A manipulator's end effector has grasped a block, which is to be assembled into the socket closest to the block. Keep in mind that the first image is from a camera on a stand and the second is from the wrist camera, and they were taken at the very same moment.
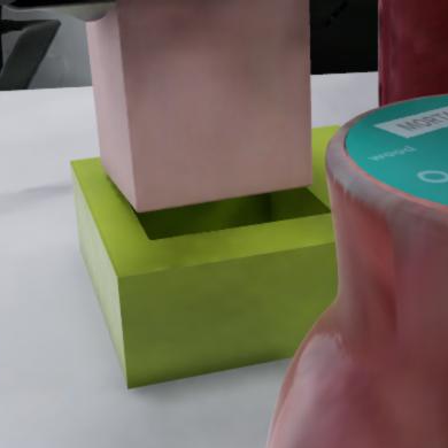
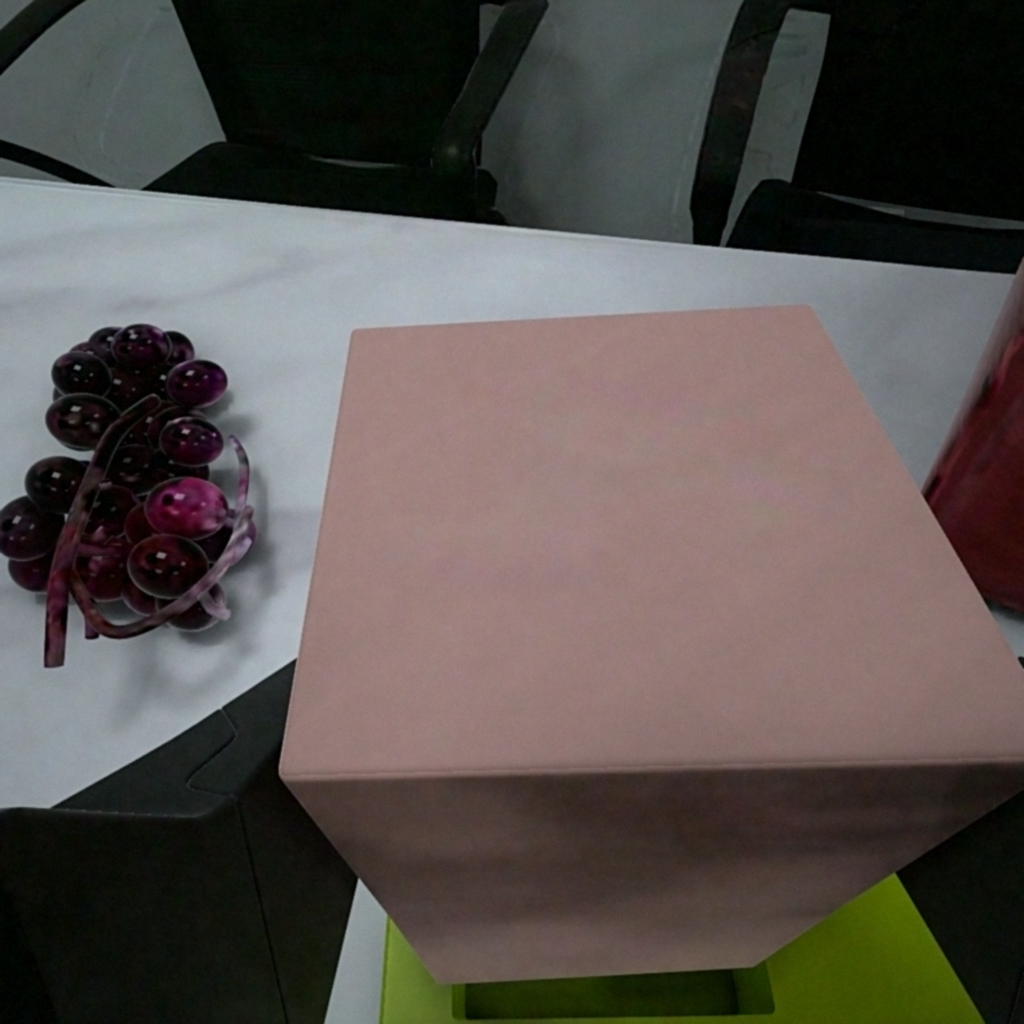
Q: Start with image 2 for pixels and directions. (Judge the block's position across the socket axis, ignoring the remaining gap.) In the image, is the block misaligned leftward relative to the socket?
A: Yes

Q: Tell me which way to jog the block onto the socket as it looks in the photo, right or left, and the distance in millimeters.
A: Right, 4 millimeters

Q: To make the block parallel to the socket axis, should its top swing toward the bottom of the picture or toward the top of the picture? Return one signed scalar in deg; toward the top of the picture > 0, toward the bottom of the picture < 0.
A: -5

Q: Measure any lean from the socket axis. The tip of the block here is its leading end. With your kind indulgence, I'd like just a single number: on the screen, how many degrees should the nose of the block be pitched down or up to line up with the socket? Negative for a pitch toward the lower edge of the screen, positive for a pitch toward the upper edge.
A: +5°

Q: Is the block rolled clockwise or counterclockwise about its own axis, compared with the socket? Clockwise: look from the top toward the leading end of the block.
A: counterclockwise

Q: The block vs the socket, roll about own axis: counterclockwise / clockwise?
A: counterclockwise

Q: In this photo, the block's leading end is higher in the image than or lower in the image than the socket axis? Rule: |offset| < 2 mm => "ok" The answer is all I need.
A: higher

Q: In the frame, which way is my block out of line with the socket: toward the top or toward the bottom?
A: top
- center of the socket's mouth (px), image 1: (216, 192)
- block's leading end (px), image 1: (200, 176)
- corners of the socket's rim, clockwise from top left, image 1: (113, 175), (270, 153), (333, 212), (148, 241)
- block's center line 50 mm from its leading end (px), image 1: (190, 31)
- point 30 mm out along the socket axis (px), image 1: (213, 109)
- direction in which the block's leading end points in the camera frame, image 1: [0.07, 0.93, 0.35]
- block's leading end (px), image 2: (577, 814)
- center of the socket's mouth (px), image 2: (597, 844)
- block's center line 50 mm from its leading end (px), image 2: (589, 711)
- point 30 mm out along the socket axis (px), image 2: (608, 809)
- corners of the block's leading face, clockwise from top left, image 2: (440, 696), (687, 681), (755, 967), (433, 987)
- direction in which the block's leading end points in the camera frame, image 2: [0.03, 0.66, 0.75]
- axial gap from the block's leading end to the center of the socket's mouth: 5 mm
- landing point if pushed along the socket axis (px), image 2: (576, 819)
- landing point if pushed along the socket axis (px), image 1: (201, 189)
